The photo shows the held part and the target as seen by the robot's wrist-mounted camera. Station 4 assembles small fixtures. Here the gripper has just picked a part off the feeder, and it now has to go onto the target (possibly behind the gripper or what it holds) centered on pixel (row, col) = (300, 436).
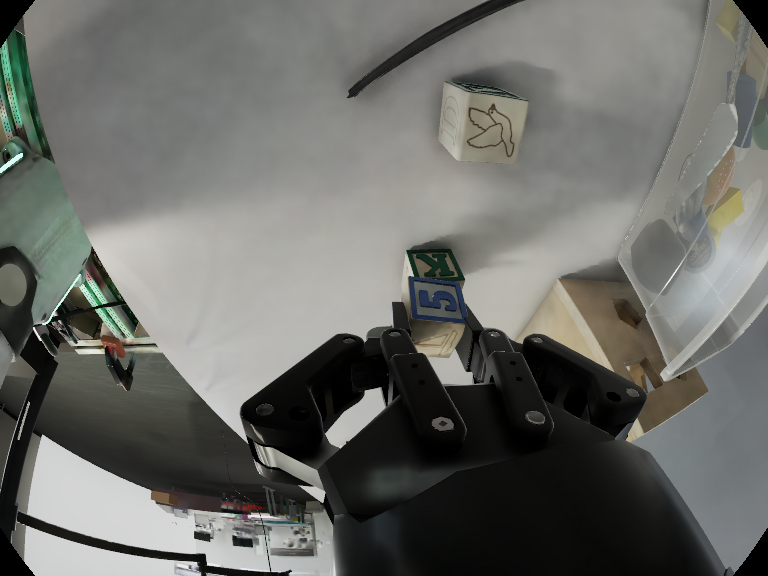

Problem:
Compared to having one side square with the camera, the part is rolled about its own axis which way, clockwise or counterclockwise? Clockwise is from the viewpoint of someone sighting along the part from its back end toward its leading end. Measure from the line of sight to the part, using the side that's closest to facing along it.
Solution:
Clockwise
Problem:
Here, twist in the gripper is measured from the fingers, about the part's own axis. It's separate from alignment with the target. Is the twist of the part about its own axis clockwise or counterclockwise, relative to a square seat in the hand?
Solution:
Clockwise
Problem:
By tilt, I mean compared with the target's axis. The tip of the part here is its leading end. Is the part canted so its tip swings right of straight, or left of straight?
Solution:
Right
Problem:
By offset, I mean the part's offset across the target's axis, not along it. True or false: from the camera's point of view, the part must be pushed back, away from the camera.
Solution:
True
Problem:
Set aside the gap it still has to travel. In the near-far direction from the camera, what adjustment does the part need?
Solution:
Move it farther from the camera.
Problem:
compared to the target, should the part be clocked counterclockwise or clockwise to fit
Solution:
counterclockwise
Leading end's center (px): [426, 298]
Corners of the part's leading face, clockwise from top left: [407, 275], [460, 282], [442, 318], [395, 312]
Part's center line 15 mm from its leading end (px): [429, 318]
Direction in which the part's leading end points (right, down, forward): [0.00, -0.71, 0.70]
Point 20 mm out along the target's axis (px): [445, 327]
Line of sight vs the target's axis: 50.4 deg
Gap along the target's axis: 2 mm
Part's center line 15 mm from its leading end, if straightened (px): [433, 318]
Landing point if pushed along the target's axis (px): [425, 295]
